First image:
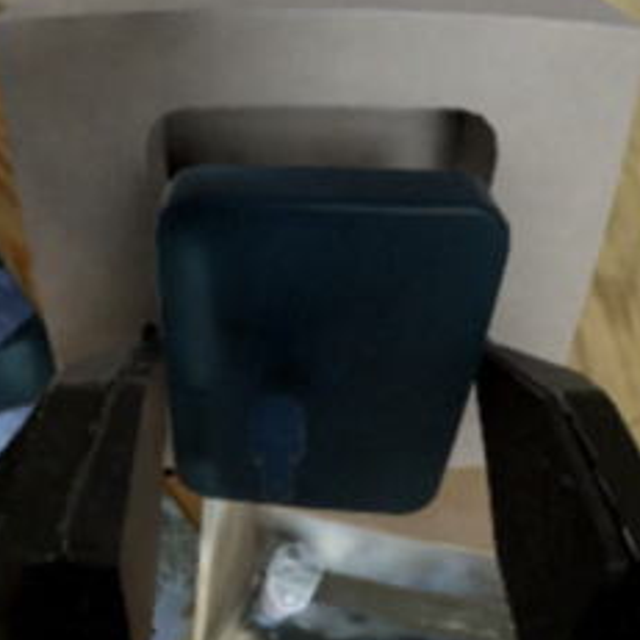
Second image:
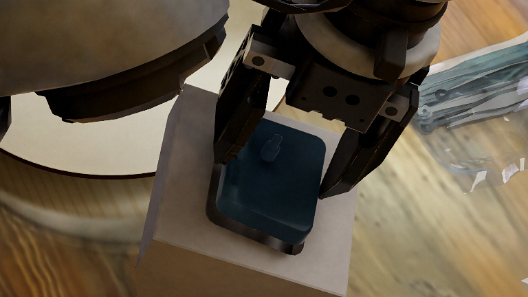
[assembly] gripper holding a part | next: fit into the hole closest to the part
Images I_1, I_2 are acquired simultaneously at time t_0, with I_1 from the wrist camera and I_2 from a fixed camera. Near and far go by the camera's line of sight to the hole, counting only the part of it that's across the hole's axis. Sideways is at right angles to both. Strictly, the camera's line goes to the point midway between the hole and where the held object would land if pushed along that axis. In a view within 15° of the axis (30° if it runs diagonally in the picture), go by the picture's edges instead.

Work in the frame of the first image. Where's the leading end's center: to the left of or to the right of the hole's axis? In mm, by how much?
0.4 mm left
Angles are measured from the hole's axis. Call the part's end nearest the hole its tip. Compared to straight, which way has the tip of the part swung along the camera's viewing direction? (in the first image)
Away from the camera
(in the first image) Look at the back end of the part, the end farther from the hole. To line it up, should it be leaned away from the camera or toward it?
Away
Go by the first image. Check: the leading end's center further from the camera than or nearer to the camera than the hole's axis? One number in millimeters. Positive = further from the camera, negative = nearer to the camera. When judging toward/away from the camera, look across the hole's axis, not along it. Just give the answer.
+3.4
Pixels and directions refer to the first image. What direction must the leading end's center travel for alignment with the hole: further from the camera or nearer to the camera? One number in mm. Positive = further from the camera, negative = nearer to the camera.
-3.4
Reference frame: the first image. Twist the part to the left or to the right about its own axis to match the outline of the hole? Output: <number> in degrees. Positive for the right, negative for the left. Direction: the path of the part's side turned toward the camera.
-1.4
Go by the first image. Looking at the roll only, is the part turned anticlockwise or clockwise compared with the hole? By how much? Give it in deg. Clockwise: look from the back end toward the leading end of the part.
1.4 deg clockwise
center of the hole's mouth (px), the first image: (318, 295)
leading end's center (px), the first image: (320, 343)
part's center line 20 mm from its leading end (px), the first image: (328, 434)
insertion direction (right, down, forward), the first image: [0.03, -0.55, 0.83]
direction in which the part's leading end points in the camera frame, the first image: [0.03, -0.51, 0.86]
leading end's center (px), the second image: (267, 184)
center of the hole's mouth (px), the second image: (262, 187)
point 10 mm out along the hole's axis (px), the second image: (270, 176)
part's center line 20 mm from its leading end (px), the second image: (283, 159)
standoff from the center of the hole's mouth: 7.9 mm
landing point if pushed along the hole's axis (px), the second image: (262, 192)
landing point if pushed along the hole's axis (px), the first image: (317, 311)
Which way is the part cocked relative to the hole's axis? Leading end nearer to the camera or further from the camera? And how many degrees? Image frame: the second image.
2.6 deg nearer
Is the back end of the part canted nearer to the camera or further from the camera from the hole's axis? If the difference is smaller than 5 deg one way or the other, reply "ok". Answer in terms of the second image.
ok
